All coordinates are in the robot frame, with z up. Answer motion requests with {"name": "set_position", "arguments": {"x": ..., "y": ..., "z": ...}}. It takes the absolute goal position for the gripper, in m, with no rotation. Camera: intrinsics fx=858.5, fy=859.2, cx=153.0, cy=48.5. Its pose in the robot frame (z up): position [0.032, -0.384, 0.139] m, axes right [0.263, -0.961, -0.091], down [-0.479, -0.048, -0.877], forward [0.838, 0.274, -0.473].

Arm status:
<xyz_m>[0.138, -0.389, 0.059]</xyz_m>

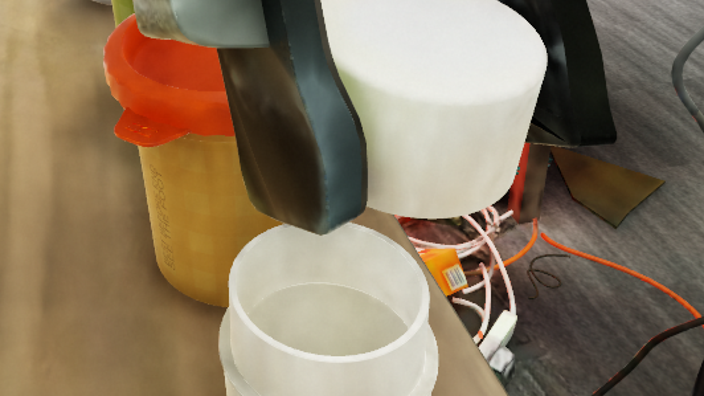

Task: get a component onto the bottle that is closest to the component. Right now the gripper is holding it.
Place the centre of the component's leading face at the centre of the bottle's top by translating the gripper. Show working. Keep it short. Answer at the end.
Now at [0.138, -0.389, 0.059]
Move by [-0.013, 0.010, -0.018]
x: 0.138 - 0.013 = 0.125
y: -0.389 + 0.010 = -0.379
z: 0.059 - 0.018 = 0.041
Final answer: {"name": "set_position", "arguments": {"x": 0.125, "y": -0.379, "z": 0.041}}
